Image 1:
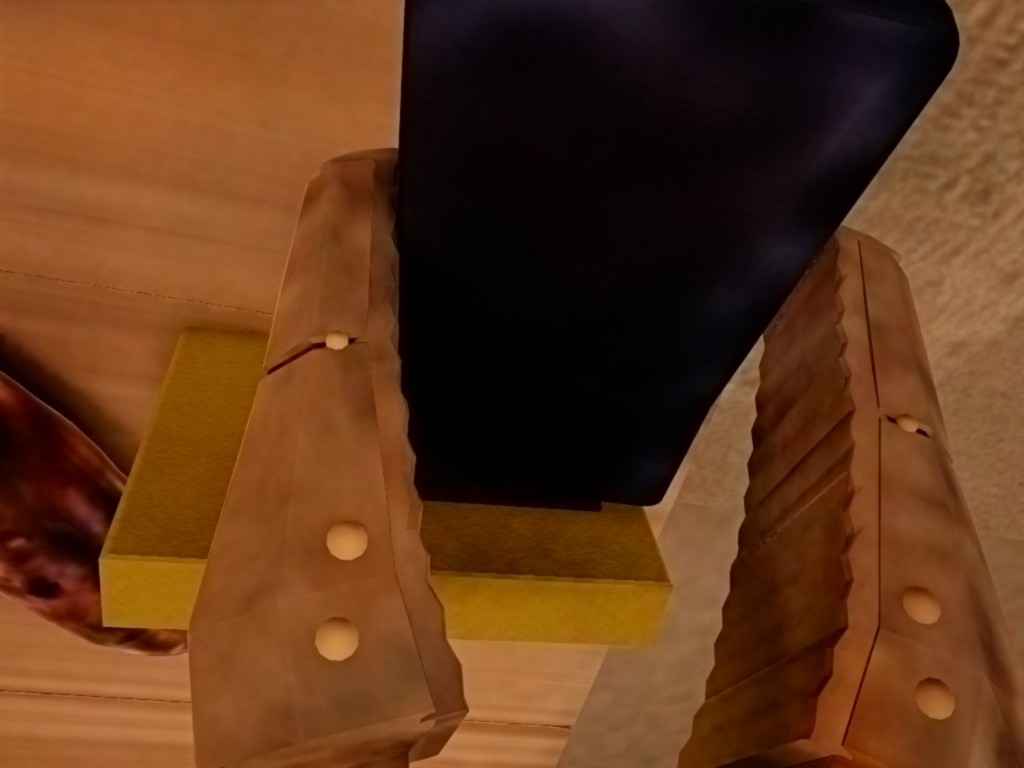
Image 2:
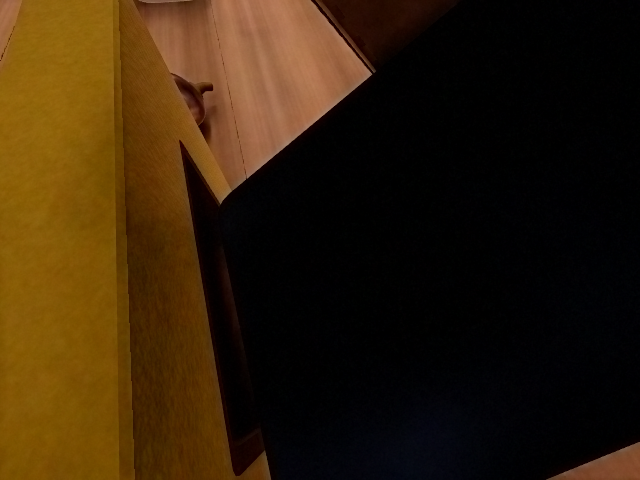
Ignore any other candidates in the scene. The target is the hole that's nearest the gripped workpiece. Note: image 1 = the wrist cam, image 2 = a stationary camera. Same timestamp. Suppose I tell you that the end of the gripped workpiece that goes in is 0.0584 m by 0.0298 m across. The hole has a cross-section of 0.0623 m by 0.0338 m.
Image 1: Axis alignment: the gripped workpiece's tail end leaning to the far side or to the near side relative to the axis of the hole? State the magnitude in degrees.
Near side, 27 deg

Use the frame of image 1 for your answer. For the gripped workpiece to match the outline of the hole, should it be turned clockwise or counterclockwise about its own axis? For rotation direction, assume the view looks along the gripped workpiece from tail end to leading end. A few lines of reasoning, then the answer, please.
Across its leading end, its midline runs from [404, 419] to [652, 451]
Matched to the hole, that would run from [403, 432] to [651, 438]
So it's rolled about 7° clockwise
So: Counterclockwise

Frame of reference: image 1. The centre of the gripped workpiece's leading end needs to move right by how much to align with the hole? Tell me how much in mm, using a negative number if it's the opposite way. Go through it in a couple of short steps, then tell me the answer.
Leading end at [530, 435], hole at [445, 450]
Gap along the axis ≈ 10.9 mm
Pushed straight in, it lands at [520, 474]
Its miss has a component of 79.0 px right
Scale that way ≈ 4.33 px/mm
Offset = 79.0 / 4.33 = 18.2 mm
So: -18.2

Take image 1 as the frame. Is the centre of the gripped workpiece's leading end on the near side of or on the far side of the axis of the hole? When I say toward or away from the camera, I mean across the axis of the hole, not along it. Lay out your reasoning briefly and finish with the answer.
Image 1: leading end at [530, 435], hole at [445, 450]
Image 2: leading end at [287, 337], hole at [230, 288]
Let g be the gap along the axis, d the offset away from image 1's camera, and s the offset to the right in image 1
s ≈ 18.2 mm
In image 1 it looks 6.5 mm out along the axis: 0.81 g + 0.58 d - 0.03 s = 6.5
In image 2 it looks 13.1 mm across the axis (down is positive): 0.57 d + 0.82 s = 13.1
Solving: g = 11.0 mm, d = -3.2 mm
So: Near side
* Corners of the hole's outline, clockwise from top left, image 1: [312, 399], [562, 420], [587, 505], [303, 487]
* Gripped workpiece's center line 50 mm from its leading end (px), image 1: [573, 302]
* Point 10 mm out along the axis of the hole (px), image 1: [451, 415]
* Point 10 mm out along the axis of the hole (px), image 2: [269, 275]
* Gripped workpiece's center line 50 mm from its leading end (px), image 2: [530, 194]
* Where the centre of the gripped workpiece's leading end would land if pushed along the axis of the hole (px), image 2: [235, 356]

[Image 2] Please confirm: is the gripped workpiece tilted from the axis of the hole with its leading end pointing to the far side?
Yes

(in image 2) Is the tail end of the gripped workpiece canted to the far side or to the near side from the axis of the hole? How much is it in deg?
Near side, 24 deg

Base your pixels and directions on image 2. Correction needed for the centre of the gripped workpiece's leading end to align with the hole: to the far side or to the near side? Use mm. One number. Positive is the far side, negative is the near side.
+11.7

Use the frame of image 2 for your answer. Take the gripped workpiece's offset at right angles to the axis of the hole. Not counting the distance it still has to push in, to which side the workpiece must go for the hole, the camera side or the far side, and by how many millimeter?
To the far side, 11.7 mm.
